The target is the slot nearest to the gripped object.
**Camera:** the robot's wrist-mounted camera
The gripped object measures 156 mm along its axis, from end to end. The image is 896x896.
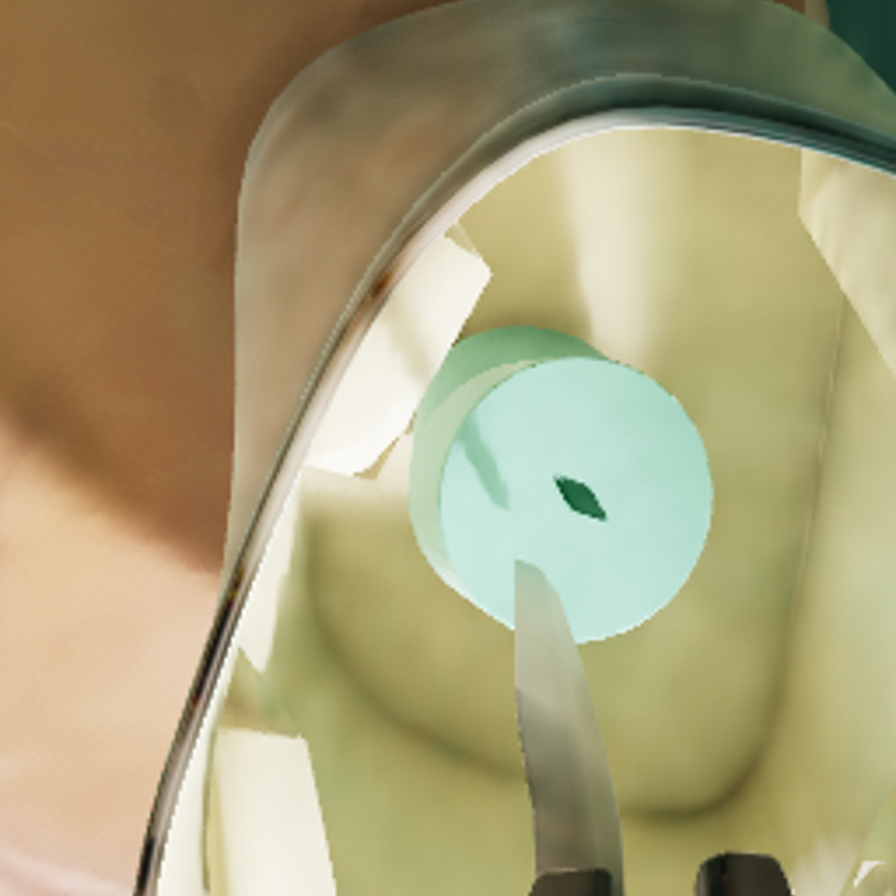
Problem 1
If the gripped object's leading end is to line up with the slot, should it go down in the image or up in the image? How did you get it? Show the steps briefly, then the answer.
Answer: Leading end at [535, 572], slot at [579, 497]
Gap along the axis ≈ 6.3 mm
Pushed straight in, it lands at [526, 568]
Its miss has a component of 69.1 px down in the image
Scale that way ≈ 6.35 px/mm
Offset = 69.1 / 6.35 = 10.9 mm
Final answer: up

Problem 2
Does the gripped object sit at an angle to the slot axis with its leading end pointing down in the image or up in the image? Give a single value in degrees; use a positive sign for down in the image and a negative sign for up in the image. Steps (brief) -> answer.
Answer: Leading end at [535, 572]
50 mm back along its center line: [544, 640]
If it were straight, that would be at [627, 617]
The difference has a component of 19.7 px down in the image
At about 8.43 px/mm, that's 19.7 / 8.43 = 2.3 mm
Its tail end leans asin(2.3 / 50) = 3° that way, so its leading end points up in the image
Final answer: -3

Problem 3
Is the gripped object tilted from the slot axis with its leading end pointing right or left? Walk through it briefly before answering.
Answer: Leading end at [535, 572]
50 mm back along its center line: [544, 640]
If it were straight, that would be at [627, 617]
The difference has a component of 80.7 px left
At about 7.99 px/mm, that's 80.7 / 7.99 = 10.1 mm
Its tail end leans asin(10.1 / 50) = 12° that way, so its leading end points right
Final answer: right
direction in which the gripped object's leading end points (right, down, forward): [-0.12, 0.06, 0.99]
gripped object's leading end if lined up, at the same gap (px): [590, 500]
